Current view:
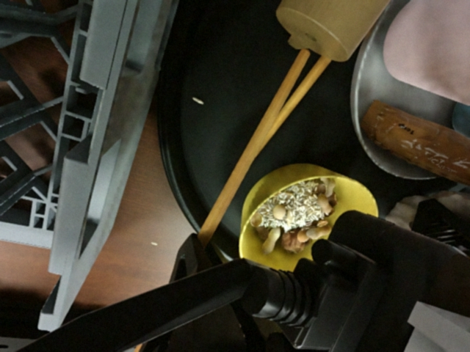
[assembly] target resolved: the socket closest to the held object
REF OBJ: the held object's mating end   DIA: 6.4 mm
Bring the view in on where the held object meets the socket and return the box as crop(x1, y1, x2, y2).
crop(240, 0, 340, 100)
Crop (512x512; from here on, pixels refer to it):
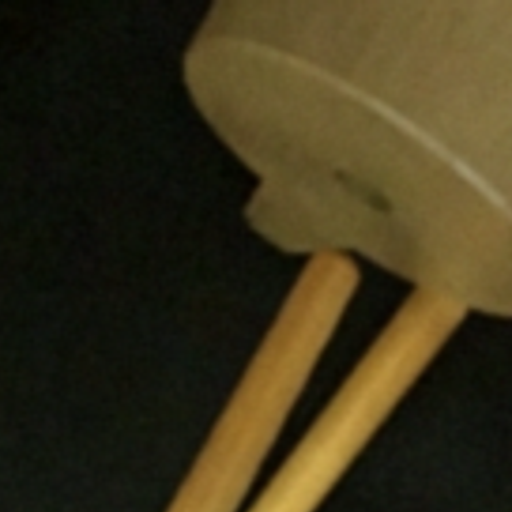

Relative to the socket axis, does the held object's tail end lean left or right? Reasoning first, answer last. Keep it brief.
Leading end at (339, 260)
10 mm back along its center line: (291, 346)
If it were straight, that would be at (282, 348)
The difference has a component of 7.1 px right
At about 9.25 px/mm, that's 7.1 / 9.25 = 0.8 mm
Its tail end leans asin(0.8 / 10) = 5° that way, so its leading end points left
Answer: Right

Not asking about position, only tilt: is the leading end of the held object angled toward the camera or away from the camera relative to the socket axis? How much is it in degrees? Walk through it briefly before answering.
If it were straight, the held object would be seen about 78° from end-on
It's seen about 65° from end-on
Its tail end leans 78 - 65 = 13° toward the camera, so its leading end points away from the camera
Answer: Away, 13°
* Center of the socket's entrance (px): (363, 191)
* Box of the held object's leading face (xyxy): [315, 243, 363, 277]
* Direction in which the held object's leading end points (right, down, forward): [0.48, -0.87, -0.10]
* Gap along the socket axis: 6.7 mm
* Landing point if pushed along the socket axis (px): (379, 199)
